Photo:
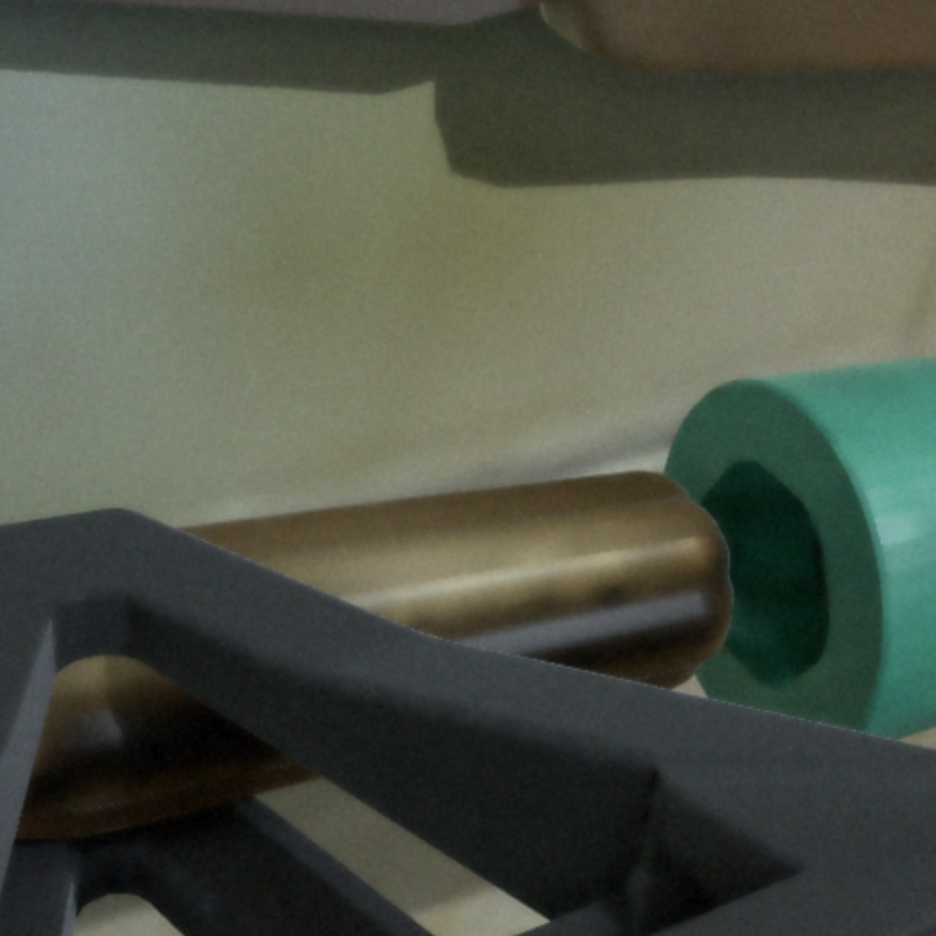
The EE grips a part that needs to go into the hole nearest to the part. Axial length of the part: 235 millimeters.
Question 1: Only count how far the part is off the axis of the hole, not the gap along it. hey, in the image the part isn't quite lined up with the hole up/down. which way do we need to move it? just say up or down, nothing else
down

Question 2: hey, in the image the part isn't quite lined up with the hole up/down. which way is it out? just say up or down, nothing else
up

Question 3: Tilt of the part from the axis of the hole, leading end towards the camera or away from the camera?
towards

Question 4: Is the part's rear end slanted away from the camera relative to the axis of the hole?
yes

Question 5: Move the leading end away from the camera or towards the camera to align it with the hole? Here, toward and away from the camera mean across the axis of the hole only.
away

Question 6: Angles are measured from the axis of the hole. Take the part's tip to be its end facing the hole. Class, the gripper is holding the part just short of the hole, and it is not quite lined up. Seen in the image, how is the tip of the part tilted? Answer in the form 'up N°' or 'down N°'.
down 2°

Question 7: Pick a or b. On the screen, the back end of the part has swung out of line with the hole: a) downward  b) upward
b
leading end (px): (709, 570)
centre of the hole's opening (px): (758, 575)
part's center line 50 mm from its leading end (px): (202, 662)
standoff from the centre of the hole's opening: 7.4 mm
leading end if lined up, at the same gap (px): (700, 588)
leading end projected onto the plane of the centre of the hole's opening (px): (767, 557)
